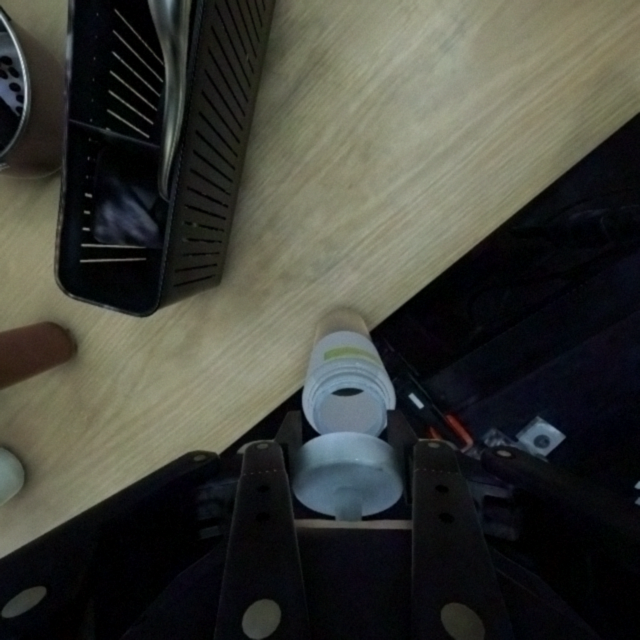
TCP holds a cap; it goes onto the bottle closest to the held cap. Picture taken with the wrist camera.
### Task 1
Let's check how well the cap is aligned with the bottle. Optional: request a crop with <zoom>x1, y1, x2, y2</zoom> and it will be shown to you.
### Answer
<zoom>240, 340, 430, 530</zoom>
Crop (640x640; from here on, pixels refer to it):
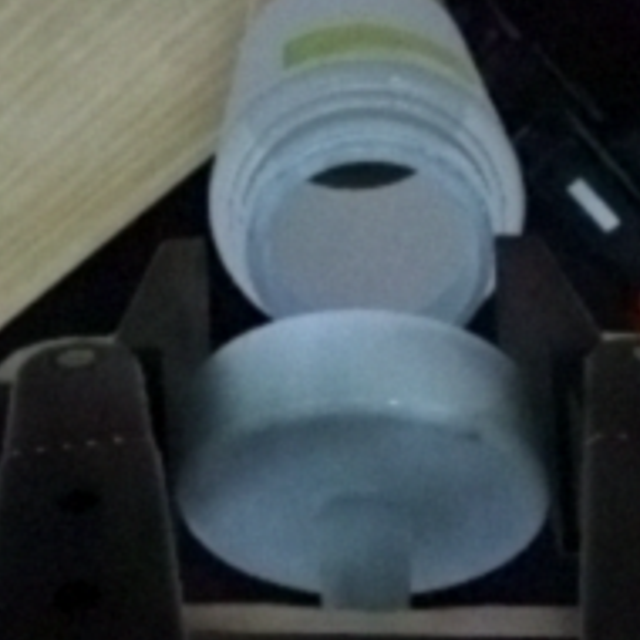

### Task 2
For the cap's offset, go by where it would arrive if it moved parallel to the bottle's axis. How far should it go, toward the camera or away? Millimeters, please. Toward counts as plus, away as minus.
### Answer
+4.3 mm

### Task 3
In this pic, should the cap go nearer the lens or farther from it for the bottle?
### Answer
Nearer

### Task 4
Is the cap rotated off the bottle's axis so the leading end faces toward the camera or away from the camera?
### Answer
toward

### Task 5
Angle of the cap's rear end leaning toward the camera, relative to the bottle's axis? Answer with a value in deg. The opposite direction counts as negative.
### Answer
-20

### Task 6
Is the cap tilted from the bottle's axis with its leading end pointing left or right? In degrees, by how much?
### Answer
right, 2°

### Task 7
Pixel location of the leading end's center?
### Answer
(357, 416)

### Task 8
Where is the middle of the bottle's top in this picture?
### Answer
(370, 260)

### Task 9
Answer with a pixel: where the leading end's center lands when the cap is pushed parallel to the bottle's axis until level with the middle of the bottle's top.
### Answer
(349, 289)
